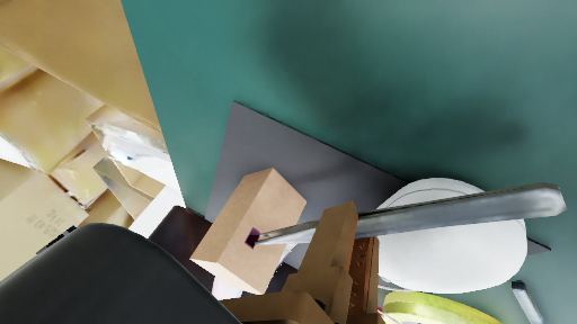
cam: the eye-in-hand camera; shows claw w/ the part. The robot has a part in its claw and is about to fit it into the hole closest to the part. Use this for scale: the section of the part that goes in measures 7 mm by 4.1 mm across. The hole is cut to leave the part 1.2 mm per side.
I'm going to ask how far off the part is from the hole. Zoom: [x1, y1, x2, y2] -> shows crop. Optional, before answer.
[200, 200, 320, 320]
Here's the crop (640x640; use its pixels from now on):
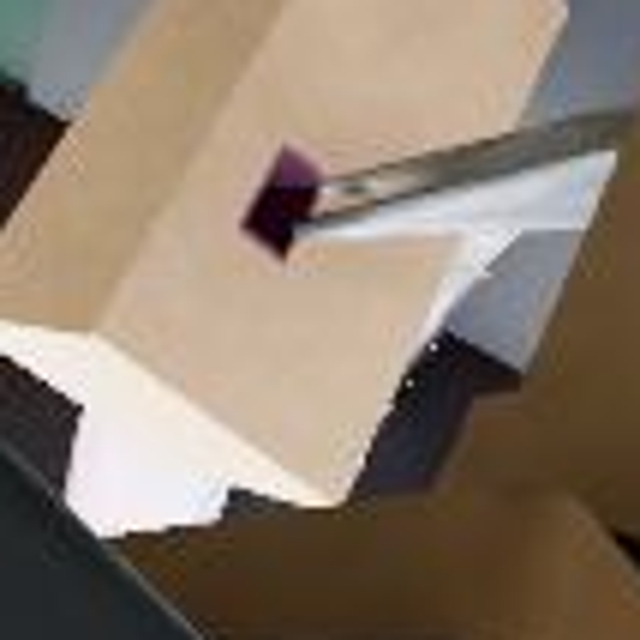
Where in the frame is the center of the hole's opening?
(284, 203)
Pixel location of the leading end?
(310, 208)
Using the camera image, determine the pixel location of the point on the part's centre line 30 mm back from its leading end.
(504, 181)
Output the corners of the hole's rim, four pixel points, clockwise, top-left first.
(284, 150), (323, 182), (284, 256), (244, 224)
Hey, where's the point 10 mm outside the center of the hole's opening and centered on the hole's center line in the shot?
(336, 204)
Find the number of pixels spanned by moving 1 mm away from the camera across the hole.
7.4
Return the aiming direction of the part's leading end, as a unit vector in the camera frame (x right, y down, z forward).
[-0.70, 0.27, 0.66]
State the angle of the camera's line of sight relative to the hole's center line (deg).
34°
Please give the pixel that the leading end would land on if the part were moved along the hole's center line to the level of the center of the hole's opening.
(285, 208)
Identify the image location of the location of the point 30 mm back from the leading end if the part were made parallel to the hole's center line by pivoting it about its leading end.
(490, 213)
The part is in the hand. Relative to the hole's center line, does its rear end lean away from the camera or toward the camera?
away
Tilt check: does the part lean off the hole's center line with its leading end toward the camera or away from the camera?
toward
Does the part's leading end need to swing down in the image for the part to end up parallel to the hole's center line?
no
